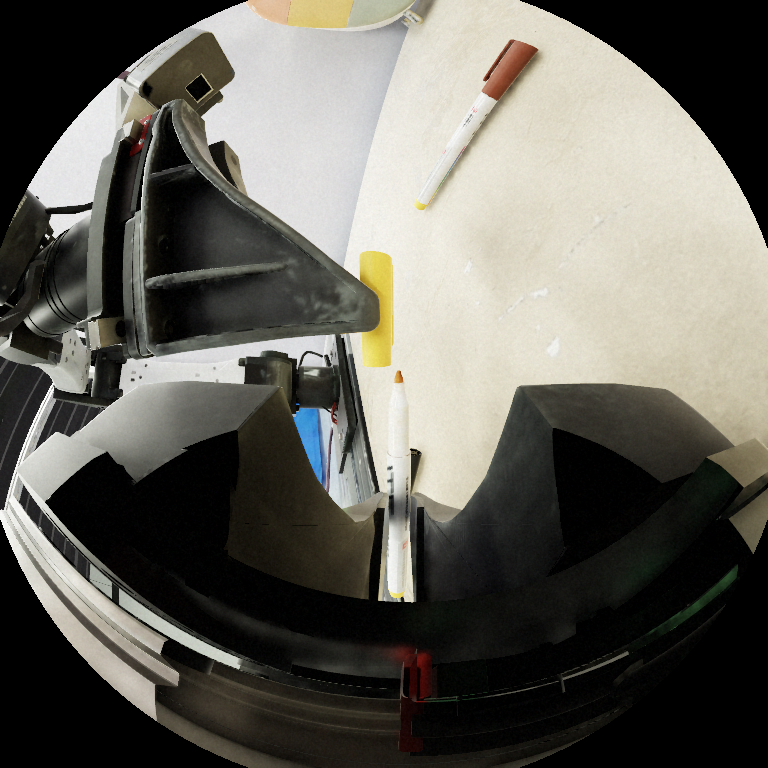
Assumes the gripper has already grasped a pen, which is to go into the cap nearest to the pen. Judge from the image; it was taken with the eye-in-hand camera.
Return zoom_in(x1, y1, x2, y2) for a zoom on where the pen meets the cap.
zoom_in(340, 320, 450, 430)
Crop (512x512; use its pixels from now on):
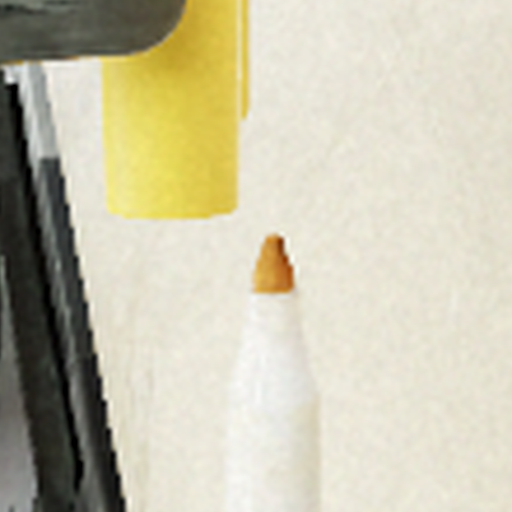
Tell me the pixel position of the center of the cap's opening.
x=172, y=208
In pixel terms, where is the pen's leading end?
x=273, y=233
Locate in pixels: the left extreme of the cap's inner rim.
x=114, y=208
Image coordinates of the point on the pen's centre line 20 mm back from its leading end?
x=274, y=469
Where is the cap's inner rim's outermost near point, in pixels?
x=170, y=219
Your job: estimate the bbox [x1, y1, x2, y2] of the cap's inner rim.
[115, 197, 230, 219]
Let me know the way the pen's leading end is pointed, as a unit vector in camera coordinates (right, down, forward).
[-0.02, -0.97, -0.24]
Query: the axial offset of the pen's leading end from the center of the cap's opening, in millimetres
2 mm
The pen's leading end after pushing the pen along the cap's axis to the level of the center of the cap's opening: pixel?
x=273, y=211
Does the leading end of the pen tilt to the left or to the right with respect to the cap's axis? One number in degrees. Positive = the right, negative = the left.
0
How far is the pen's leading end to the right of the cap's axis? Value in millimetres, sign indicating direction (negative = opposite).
+8
